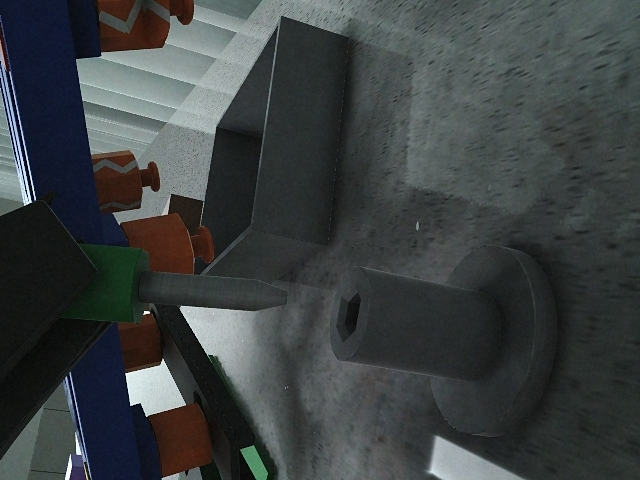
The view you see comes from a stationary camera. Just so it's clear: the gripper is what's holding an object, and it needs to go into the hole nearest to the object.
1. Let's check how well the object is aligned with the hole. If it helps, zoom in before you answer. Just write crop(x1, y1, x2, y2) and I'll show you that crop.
crop(150, 210, 420, 480)
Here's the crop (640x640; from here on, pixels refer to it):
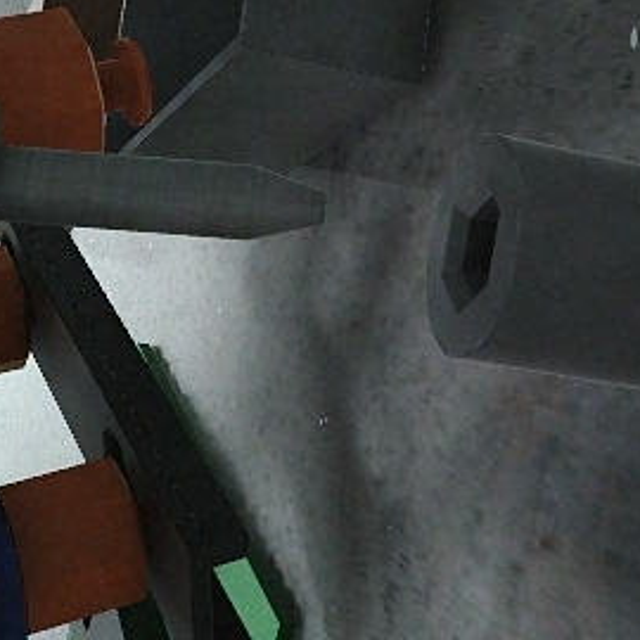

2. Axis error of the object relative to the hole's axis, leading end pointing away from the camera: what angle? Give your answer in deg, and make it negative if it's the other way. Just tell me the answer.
-19

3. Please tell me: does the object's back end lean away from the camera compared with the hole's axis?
yes

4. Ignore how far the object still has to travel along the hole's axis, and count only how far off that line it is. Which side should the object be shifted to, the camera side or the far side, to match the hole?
The far side, 2 mm.

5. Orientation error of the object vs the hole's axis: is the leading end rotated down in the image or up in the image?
up
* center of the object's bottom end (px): (325, 208)
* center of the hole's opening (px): (469, 244)
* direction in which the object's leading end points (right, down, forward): [1.00, 0.08, 0.02]
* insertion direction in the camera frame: [0.92, 0.20, 0.32]
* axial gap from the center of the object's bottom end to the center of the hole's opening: 15 mm
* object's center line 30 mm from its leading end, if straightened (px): (1, 146)
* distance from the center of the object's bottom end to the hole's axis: 2 mm
